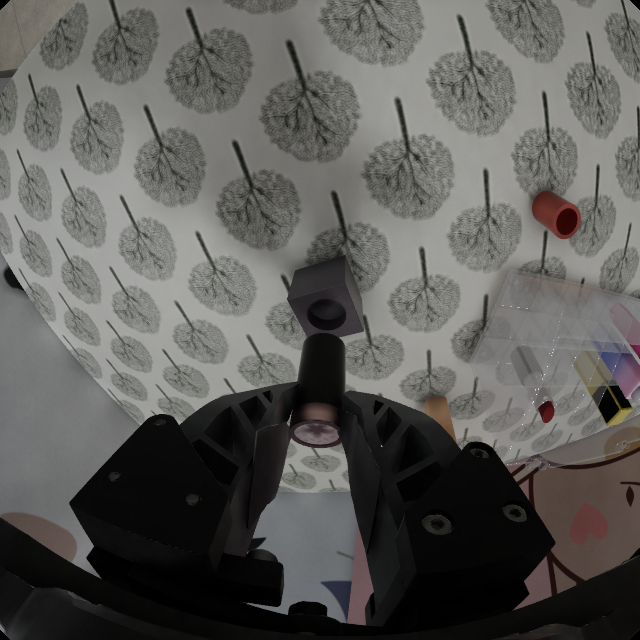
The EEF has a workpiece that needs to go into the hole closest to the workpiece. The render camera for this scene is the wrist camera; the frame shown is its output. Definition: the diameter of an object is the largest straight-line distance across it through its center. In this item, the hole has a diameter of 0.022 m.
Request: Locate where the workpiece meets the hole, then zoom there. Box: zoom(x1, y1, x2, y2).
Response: zoom(210, 230, 480, 500)
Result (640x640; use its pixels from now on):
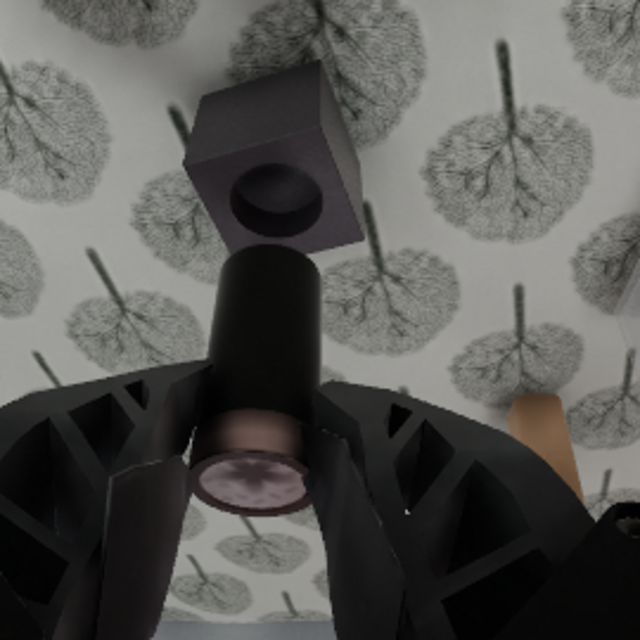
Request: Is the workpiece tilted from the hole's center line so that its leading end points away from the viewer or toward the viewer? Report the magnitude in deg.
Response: 0 degrees
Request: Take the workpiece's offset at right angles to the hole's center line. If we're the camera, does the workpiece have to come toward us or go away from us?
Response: away from us
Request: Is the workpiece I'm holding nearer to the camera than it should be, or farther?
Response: It's nearer than it should be.
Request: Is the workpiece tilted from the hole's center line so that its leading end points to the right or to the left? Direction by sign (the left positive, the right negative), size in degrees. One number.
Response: 1
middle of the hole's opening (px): (276, 202)
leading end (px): (270, 282)
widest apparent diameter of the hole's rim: 94 px
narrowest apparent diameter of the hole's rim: 74 px
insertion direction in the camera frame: [0.07, -0.62, 0.78]
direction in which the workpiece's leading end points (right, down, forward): [0.06, -0.63, 0.78]
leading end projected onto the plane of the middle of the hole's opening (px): (278, 186)
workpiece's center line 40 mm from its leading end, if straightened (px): (254, 454)
